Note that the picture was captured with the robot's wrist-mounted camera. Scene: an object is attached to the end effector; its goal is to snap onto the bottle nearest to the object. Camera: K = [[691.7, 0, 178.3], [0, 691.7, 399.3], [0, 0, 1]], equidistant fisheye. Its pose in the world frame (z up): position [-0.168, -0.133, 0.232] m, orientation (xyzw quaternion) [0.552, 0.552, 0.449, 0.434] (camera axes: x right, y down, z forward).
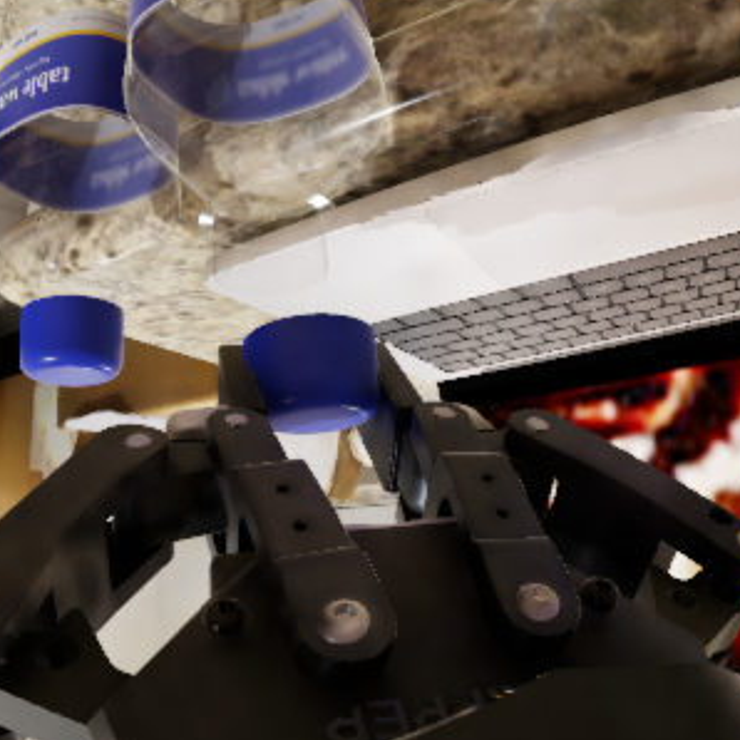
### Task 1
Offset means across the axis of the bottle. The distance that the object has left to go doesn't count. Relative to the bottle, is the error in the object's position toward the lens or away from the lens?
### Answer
Away from the lens
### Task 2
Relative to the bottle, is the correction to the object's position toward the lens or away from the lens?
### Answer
Toward the lens
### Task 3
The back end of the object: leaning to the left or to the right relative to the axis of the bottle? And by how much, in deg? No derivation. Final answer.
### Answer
Right, 1°
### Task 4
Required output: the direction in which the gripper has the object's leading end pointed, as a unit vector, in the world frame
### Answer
[0.08, -0.01, -1.00]
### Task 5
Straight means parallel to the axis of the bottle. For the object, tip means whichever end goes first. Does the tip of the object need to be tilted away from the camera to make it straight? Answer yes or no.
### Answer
no
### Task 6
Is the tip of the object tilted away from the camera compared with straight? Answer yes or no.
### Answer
yes
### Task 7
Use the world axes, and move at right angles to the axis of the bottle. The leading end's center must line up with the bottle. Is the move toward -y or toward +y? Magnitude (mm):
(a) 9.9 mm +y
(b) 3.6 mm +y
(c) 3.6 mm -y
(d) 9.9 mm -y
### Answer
d
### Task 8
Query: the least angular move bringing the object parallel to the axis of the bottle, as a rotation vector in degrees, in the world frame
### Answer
[0, 5, 0]
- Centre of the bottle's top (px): (271, 275)
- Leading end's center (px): (308, 339)
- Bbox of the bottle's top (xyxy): [215, 252, 327, 295]
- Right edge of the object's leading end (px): (374, 334)
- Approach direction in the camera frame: [-0.02, -0.98, 0.22]
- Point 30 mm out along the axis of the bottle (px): (279, 407)
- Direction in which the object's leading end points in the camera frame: [-0.02, -0.95, 0.30]
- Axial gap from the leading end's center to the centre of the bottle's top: 11.2 mm
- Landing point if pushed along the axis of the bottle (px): (305, 295)
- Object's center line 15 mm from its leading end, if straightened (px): (312, 401)
